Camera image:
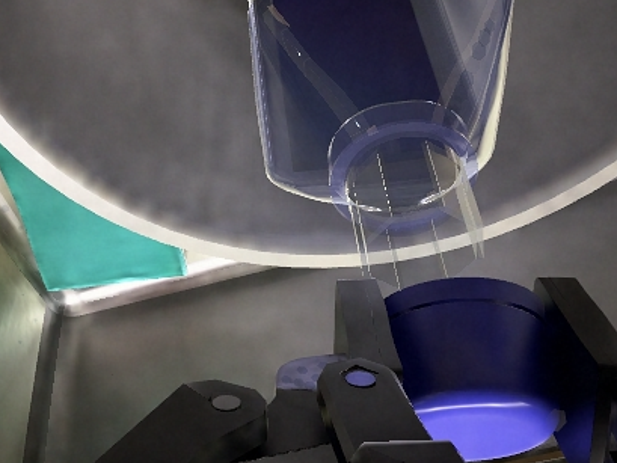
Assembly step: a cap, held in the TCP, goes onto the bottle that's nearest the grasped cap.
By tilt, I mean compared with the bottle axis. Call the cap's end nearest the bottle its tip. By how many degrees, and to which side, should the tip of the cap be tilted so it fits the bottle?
8° to the left
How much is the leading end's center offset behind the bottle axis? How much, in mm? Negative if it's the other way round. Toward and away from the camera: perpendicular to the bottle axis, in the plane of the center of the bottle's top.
-1.6
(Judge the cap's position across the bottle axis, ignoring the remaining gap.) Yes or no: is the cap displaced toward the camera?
Yes
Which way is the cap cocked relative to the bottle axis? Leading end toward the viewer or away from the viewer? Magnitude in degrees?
toward, 10 degrees
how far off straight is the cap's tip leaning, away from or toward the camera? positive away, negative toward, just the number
-10°
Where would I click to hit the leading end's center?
[455, 319]
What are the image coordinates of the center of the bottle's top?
[421, 252]
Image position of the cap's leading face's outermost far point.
[465, 354]
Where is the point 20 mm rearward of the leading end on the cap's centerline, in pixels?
[466, 423]
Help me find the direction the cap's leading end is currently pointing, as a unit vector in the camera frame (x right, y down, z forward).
[0.02, -0.85, 0.53]
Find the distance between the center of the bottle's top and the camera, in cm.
18.5 cm
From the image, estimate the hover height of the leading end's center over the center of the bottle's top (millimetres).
19.0 mm
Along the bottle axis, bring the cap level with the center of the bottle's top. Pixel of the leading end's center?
[434, 243]
